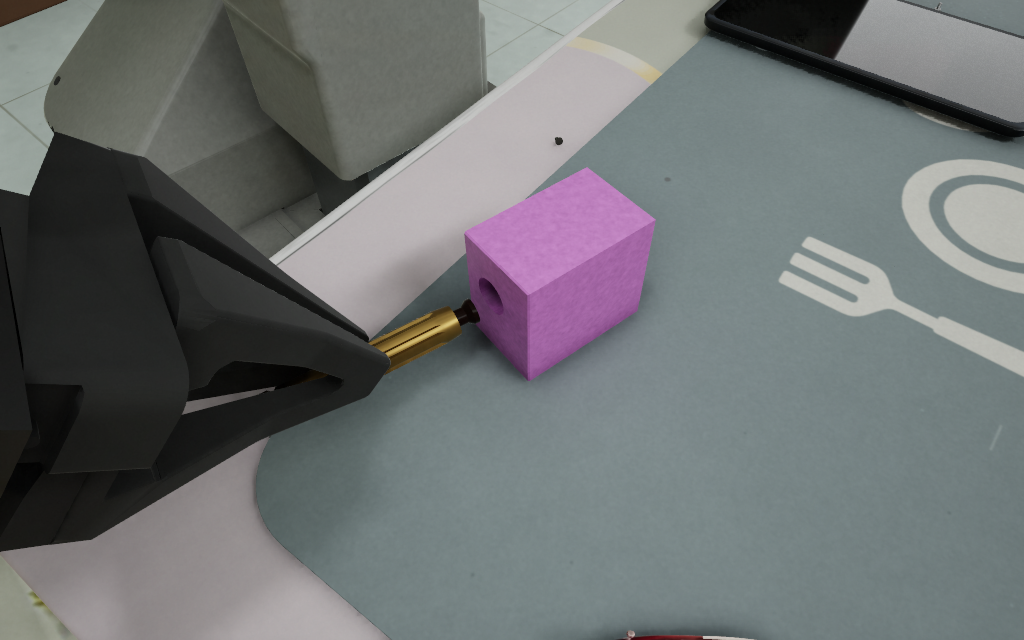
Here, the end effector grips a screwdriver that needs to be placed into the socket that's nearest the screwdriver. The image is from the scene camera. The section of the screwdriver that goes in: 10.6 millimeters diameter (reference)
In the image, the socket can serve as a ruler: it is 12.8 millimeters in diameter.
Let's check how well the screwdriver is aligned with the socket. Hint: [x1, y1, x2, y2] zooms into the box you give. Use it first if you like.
[370, 210, 530, 370]
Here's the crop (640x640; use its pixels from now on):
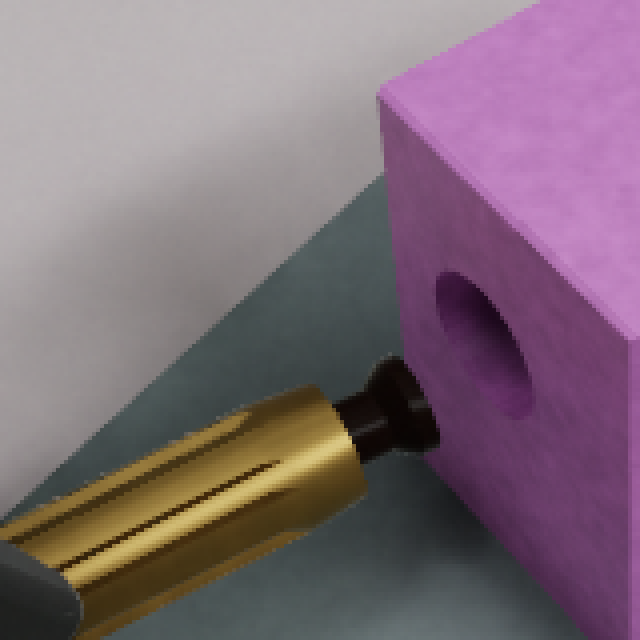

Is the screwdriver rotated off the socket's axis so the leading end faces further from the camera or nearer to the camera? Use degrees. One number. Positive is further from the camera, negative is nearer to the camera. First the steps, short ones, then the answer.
If it were straight, the screwdriver would be seen about 71° from end-on
It's seen about 77° from end-on
Its back end leans 77 - 71 = 6° further from the camera, so its leading end points nearer to the camera
So: -6

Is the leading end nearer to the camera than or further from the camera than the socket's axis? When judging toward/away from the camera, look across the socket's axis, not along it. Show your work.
Leading end at [418, 399], socket at [483, 345]
Gap along the axis ≈ 6.1 mm
Pushed straight in, it lands at [483, 361]
Its miss has a component of 8.1 px further from the camera
Scale that way ≈ 4.61 px/mm
Offset = 8.1 / 4.61 = 1.8 mm
So: Further

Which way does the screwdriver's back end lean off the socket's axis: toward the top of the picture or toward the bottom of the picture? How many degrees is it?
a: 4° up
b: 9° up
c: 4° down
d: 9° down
a

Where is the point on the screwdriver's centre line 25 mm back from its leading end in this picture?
[119, 547]

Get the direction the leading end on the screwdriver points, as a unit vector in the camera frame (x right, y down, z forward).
[0.86, -0.44, 0.27]

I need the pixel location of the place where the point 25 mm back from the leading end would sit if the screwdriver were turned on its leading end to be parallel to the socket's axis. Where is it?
[134, 564]
